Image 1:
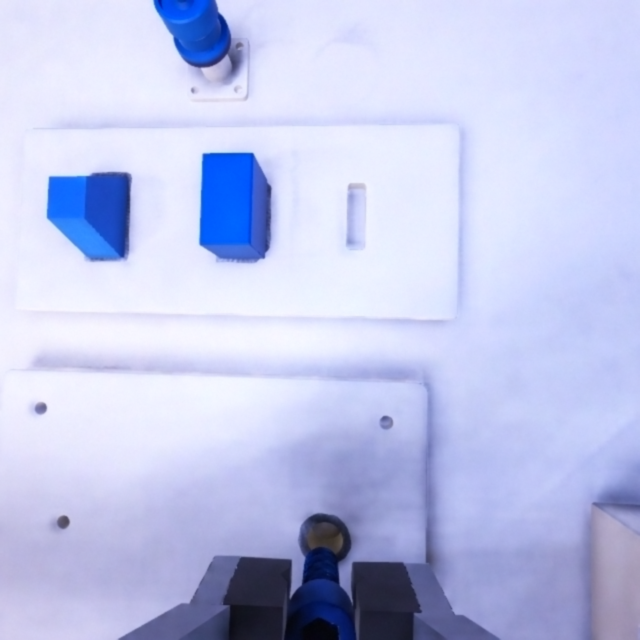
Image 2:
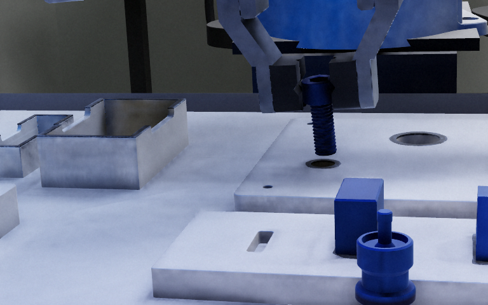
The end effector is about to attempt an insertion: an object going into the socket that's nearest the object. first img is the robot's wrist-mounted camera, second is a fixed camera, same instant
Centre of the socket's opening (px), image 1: [324, 540]
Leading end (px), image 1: [321, 563]
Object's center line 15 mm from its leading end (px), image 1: [320, 598]
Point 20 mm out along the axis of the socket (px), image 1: [318, 591]
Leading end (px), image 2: [326, 152]
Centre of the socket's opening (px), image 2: [322, 163]
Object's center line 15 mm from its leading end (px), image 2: [322, 113]
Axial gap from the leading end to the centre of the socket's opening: 3.0 mm
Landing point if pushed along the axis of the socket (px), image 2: [326, 160]
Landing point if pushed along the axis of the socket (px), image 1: [321, 557]
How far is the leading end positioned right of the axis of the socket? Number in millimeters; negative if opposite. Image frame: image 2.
1.2
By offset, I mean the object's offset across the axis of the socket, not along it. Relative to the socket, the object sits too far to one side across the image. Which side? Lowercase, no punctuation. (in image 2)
right
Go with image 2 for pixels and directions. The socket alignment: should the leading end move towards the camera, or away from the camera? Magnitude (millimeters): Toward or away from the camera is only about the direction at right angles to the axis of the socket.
3.9 mm towards
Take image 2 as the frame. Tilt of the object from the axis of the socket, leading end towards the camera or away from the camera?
Away
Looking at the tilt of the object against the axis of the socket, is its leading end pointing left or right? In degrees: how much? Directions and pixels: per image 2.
4 degrees right
